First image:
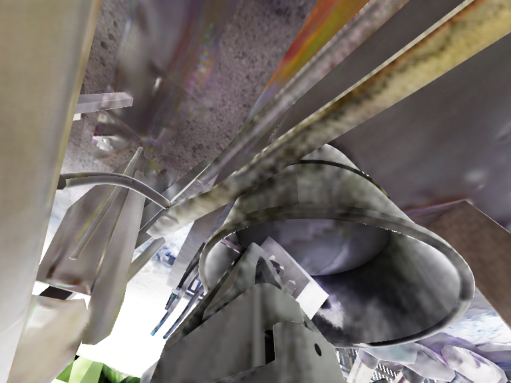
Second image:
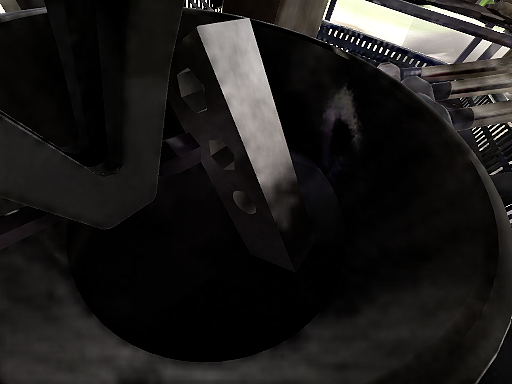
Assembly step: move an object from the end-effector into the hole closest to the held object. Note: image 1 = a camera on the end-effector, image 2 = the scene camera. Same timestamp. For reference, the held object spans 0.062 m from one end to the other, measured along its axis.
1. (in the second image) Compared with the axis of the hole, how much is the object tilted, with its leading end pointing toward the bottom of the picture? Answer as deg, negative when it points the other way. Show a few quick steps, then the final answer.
Leading end at (190, 148)
30 mm back along its center line: (94, 190)
If it were straight, that would be at (101, 200)
The difference has a component of 11.1 px toward the top of the picture
At about 4.32 px/mm, that's 11.1 / 4.32 = 2.6 mm
Its rear end leans asin(2.6 / 30) = 5° that way, so its leading end points toward the bottom of the picture
=> 5
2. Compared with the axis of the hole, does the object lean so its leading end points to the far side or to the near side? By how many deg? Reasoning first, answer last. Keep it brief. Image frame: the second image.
If it were straight, the object would be seen about 62° from end-on
It's seen about 57° from end-on
Its rear end leans 62 - 57 = 5° to the near side, so its leading end points to the far side
=> 5 degrees to the far side
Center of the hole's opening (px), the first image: (278, 272)
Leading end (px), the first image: (275, 270)
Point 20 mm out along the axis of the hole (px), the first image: (263, 260)
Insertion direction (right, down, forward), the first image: [0.72, 0.65, 0.24]
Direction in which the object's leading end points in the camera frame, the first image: [0.74, 0.57, 0.35]
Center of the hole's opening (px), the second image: (221, 155)
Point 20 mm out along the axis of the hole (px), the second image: (179, 184)
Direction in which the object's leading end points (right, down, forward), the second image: [0.56, -0.49, 0.67]
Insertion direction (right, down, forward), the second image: [0.59, -0.58, 0.57]
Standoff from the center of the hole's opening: 9.5 mm
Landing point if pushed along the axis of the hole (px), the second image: (209, 136)
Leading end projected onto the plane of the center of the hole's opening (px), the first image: (283, 275)
